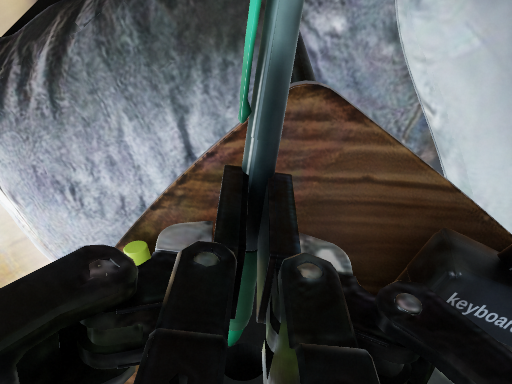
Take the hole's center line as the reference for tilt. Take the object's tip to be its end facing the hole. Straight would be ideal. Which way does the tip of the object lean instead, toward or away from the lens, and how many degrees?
Away from the lens, 5°
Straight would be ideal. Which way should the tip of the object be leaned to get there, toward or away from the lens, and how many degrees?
Toward the lens, 5°
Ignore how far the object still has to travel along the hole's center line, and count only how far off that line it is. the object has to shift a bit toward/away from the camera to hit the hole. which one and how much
toward, 5.8 mm
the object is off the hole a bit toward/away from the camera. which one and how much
away, 5.8 mm
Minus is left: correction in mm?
4.4 mm
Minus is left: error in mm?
-4.4 mm
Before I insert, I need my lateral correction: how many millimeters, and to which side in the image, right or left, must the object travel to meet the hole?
4.4 mm, right
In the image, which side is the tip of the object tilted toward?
Left
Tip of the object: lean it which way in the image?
Right
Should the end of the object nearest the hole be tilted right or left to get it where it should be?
right
